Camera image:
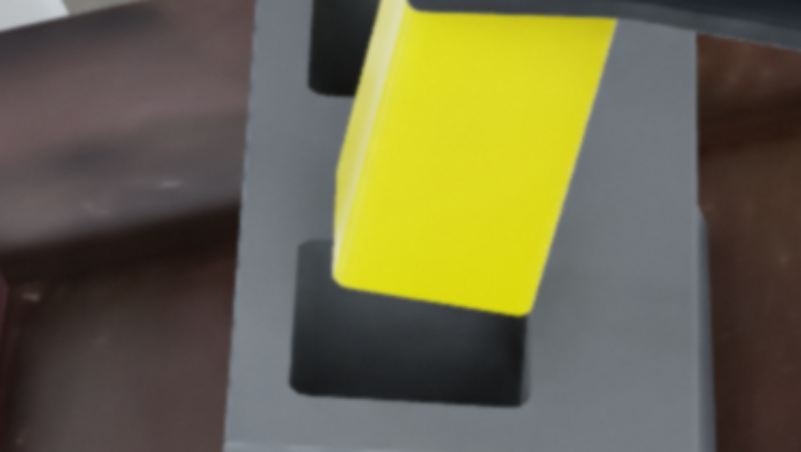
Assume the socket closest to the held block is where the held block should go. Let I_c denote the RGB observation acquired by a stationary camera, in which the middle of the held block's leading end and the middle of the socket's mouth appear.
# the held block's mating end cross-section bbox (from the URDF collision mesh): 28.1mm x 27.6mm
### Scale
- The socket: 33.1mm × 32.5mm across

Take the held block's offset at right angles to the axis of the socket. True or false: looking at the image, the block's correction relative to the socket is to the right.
False

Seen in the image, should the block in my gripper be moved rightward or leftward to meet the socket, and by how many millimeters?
Leftward, 2.0 mm

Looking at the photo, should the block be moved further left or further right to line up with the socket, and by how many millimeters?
Further left, 2.0 mm

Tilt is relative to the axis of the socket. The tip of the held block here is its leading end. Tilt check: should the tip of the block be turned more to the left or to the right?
right

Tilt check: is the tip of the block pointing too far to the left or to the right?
left

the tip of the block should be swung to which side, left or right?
right

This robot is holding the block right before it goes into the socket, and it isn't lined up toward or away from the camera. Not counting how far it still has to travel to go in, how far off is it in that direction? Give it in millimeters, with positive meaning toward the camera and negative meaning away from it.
-0.8 mm

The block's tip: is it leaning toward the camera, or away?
toward

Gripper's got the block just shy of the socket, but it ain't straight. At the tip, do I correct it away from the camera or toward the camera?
Away
